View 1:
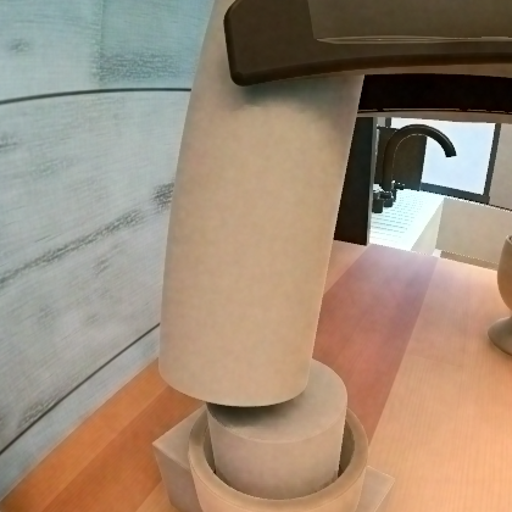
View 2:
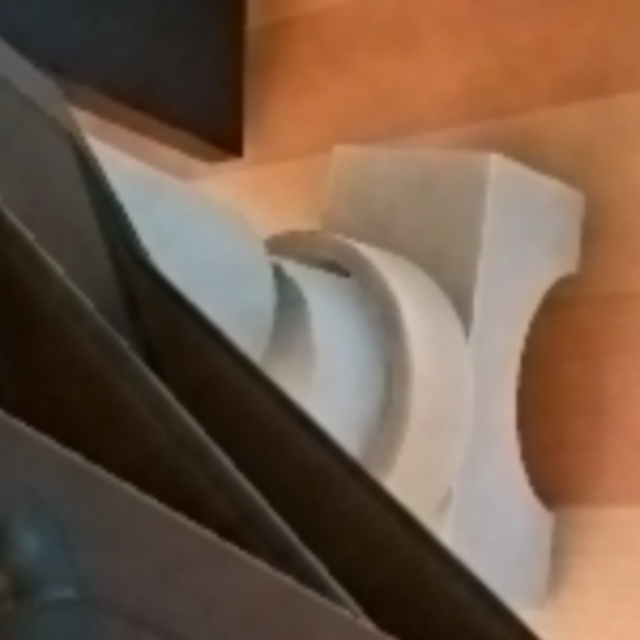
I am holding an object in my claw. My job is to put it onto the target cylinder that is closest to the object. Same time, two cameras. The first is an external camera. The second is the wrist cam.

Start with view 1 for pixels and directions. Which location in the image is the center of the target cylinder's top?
[276, 390]

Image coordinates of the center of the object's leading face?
[233, 371]

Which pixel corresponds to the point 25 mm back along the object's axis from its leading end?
[249, 240]

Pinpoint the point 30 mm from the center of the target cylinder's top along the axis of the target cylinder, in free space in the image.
[278, 245]

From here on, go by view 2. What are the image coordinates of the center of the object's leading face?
[175, 304]

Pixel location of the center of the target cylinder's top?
[226, 363]

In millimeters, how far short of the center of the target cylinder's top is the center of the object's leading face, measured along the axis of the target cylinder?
5.3 mm

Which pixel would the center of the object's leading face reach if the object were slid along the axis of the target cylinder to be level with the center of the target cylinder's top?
[202, 310]

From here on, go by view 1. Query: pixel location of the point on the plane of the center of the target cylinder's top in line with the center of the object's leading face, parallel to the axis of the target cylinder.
[234, 393]

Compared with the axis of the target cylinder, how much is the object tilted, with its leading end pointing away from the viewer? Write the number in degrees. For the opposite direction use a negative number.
-13

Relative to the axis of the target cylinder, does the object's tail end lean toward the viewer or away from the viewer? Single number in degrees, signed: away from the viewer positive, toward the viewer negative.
13

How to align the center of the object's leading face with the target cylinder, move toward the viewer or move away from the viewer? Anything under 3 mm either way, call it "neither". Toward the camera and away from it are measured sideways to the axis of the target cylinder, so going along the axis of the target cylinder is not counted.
neither

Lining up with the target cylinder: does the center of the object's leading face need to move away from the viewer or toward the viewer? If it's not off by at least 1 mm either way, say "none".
none

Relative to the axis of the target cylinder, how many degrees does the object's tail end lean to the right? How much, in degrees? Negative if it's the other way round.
8

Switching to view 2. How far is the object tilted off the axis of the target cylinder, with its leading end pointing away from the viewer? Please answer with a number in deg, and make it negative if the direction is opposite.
15

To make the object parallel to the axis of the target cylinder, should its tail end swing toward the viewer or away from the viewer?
away

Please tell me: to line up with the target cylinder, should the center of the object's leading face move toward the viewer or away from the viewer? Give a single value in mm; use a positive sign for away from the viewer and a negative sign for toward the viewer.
-5.9

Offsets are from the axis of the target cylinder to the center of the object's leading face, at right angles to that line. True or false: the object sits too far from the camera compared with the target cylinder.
True
